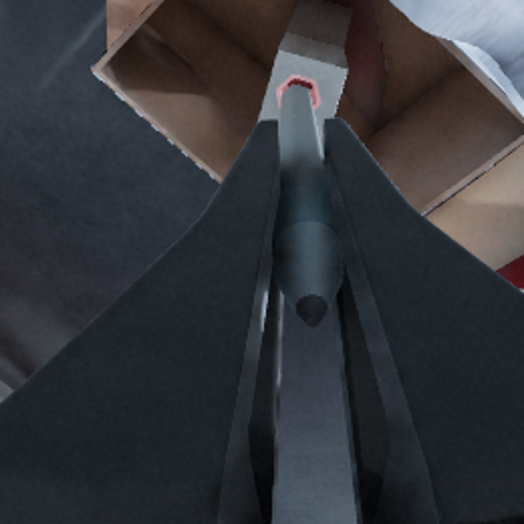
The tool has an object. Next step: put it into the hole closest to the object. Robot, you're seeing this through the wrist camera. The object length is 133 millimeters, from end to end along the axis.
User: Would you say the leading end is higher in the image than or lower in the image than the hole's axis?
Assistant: higher

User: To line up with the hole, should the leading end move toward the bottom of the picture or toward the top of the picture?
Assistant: down

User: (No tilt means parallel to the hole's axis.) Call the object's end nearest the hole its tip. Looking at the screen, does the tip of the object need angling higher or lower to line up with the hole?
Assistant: Higher

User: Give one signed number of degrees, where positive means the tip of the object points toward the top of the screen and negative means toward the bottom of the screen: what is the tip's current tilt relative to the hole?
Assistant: -2.2

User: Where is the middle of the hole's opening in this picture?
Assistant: (298, 97)

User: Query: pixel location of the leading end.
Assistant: (296, 99)

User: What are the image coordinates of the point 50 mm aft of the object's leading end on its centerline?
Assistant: (299, 138)

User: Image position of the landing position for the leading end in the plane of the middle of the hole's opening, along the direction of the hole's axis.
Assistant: (298, 89)

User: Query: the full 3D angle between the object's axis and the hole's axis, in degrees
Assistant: 3.4°
